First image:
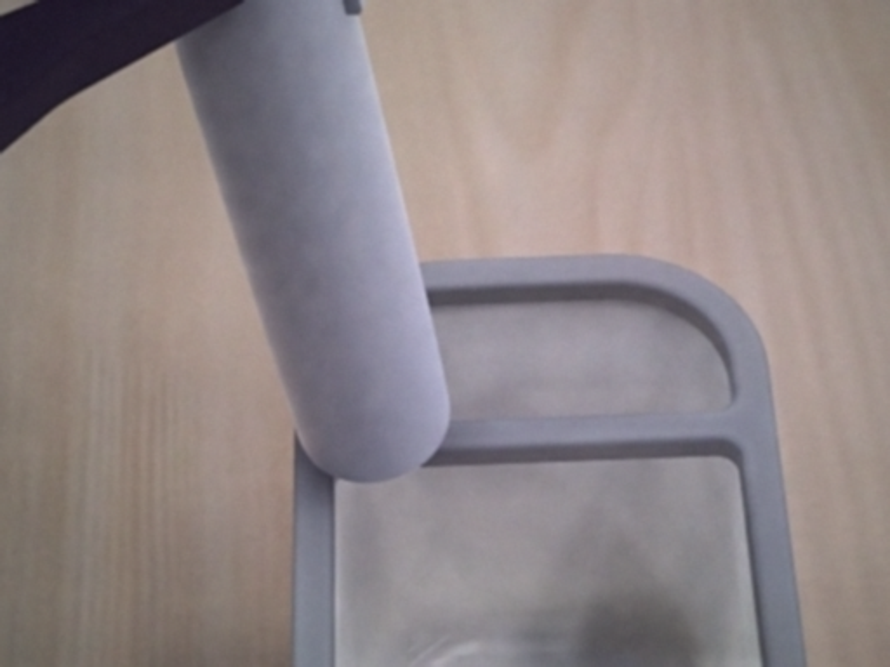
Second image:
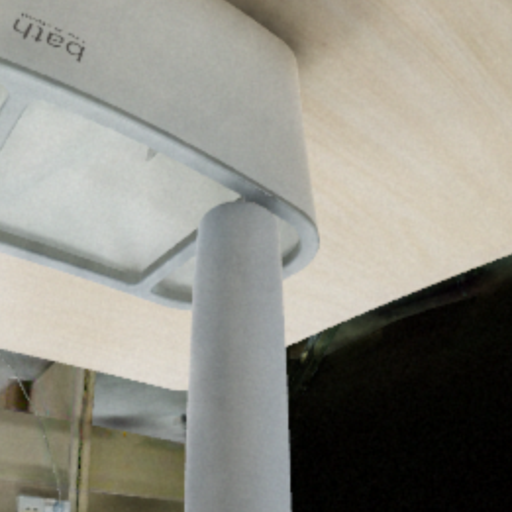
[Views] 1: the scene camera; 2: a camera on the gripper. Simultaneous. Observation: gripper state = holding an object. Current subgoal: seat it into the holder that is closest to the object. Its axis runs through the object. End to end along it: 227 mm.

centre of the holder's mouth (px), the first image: [530, 347]
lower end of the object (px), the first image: [375, 422]
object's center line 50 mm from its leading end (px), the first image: [324, 238]
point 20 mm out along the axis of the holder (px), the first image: [529, 268]
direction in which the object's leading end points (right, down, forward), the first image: [0.13, 0.56, 0.82]
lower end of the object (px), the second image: [238, 227]
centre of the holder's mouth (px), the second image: [229, 269]
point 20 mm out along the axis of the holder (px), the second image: [228, 316]
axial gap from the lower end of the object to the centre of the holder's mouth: 5.0 mm
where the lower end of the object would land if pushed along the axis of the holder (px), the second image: [238, 215]
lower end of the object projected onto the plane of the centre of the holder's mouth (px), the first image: [376, 440]
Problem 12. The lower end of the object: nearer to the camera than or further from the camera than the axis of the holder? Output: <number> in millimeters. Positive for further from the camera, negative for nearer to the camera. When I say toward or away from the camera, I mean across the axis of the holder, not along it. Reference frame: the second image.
-31.2
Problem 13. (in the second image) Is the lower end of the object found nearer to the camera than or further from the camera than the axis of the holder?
nearer
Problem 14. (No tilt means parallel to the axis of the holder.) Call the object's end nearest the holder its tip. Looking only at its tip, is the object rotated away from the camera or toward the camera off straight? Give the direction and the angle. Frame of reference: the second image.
Away from the camera, 7°
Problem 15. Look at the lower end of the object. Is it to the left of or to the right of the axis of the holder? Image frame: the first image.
left
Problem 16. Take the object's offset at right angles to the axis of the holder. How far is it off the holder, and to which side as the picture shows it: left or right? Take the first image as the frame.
25.7 mm to the left
